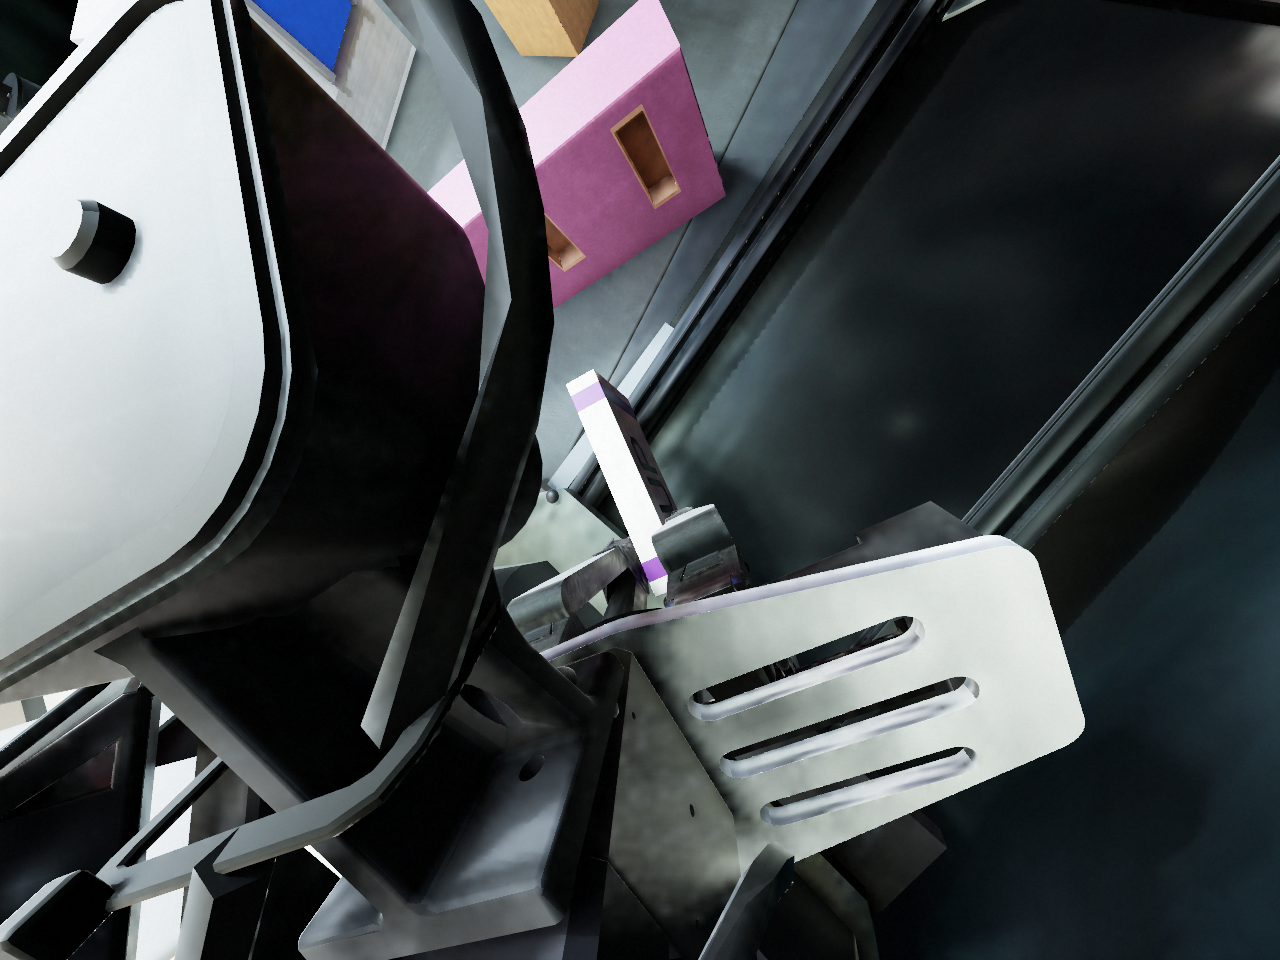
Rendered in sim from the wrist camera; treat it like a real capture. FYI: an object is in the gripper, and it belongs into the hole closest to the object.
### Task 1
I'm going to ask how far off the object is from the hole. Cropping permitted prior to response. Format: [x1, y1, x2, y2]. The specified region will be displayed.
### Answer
[340, 0, 910, 570]
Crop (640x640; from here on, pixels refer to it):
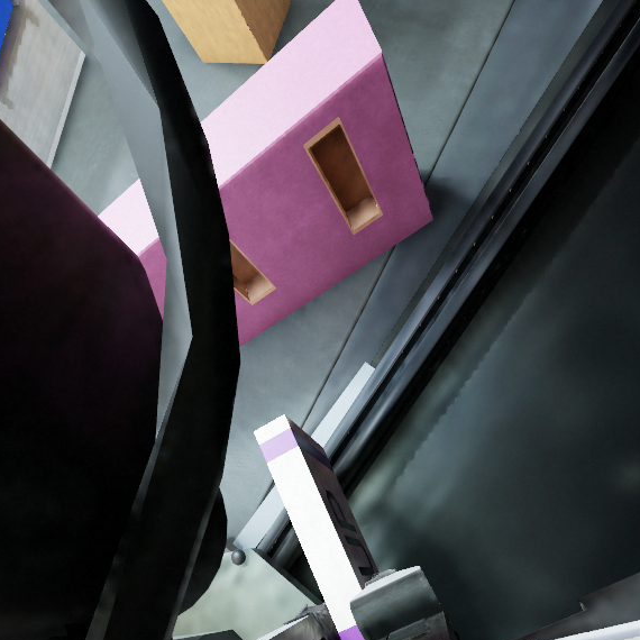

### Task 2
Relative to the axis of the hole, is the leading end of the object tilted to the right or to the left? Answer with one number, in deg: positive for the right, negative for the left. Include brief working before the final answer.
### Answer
Leading end at (291, 440)
50 mm back along its center line: (338, 545)
If it were straight, that would be at (328, 548)
The difference has a component of 9.7 px to the right
At about 2.46 px/mm, that's 9.7 / 2.46 = 3.9 mm
Its rear end leans asin(3.9 / 50) = 4° that way, so its leading end points to the left
Final answer: -4

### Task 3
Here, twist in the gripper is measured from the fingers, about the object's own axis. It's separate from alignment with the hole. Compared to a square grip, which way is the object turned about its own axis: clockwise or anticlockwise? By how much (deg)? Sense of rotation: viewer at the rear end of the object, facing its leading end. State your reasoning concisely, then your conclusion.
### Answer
Across its leading end, its midline runs from (277, 447) to (306, 432)
Square in the fingers, that would run from (277, 447) to (306, 432)
So it's rolled about 0°
Final answer: 0°

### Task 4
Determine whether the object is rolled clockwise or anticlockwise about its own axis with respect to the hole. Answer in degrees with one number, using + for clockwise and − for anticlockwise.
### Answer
8

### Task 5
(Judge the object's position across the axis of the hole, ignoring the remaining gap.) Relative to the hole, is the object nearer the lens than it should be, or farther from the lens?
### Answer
Nearer

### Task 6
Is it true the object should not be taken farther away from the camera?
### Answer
No
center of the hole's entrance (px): (234, 267)
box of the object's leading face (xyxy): [253, 413, 323, 461]
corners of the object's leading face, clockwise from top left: (253, 431), (284, 413), (323, 447), (297, 461)
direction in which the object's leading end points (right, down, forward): [-0.39, -0.90, 0.18]
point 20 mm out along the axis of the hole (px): (245, 301)
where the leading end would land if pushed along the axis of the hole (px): (229, 255)
